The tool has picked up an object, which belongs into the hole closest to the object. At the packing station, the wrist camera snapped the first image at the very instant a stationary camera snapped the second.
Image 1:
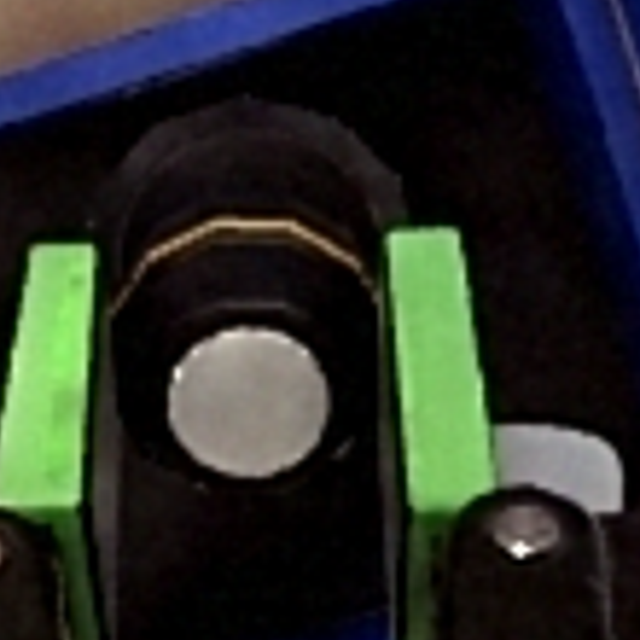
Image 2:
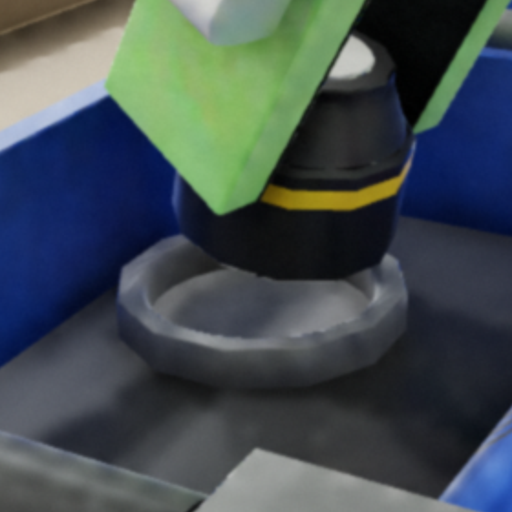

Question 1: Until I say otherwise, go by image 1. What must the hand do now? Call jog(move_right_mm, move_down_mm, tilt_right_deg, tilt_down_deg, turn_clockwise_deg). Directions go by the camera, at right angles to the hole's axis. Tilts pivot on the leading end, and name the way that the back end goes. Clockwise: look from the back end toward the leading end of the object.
jog(0.0, -4.3, -1, -12, 0)
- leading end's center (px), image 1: x=249, y=315
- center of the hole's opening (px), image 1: x=250, y=267
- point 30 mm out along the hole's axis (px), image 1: x=244, y=301
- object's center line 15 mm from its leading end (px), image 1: x=249, y=366
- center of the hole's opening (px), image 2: x=261, y=279
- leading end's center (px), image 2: x=282, y=223
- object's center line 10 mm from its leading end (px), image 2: x=294, y=156
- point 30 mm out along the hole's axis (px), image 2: x=256, y=65
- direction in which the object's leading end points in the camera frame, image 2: [-0.13, 0.84, 0.53]
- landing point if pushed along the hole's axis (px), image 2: x=283, y=289
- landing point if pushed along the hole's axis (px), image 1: x=251, y=304
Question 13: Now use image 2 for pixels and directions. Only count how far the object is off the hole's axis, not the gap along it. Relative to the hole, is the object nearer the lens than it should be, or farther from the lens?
Nearer
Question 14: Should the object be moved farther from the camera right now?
Yes
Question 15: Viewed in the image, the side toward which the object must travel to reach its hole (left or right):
Left
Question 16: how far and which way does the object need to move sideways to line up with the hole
3 mm left
